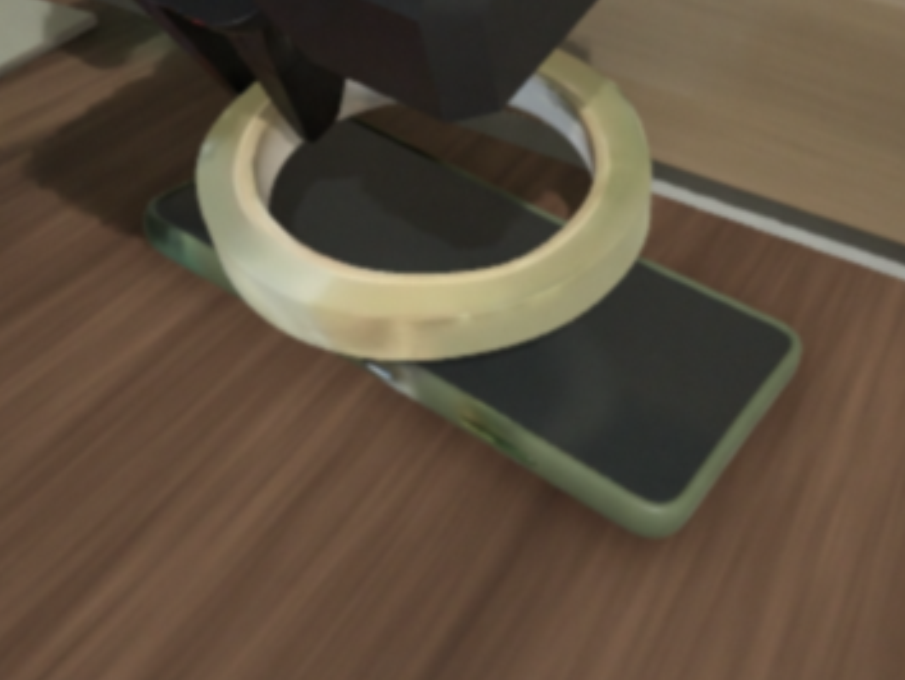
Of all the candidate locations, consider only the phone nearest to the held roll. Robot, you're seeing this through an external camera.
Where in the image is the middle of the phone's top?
(464, 267)
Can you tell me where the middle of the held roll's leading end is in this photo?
(435, 197)
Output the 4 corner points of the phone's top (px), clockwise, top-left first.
(129, 207), (332, 104), (818, 330), (672, 525)
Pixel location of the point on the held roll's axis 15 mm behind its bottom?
(429, 148)
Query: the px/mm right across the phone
3.9
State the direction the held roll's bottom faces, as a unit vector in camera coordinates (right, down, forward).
[0.03, 0.62, 0.78]
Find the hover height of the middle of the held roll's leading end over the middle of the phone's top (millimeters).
24 mm
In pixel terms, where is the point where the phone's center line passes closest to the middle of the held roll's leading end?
(468, 190)
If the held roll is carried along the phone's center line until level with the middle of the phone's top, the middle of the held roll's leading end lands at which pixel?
(433, 275)
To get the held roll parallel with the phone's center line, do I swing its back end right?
Yes
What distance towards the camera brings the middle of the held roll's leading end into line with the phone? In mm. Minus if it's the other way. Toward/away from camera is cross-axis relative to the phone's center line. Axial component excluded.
-4
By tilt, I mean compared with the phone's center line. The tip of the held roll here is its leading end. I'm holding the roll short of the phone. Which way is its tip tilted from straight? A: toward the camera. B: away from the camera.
B
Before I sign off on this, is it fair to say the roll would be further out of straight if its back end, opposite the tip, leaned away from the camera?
No
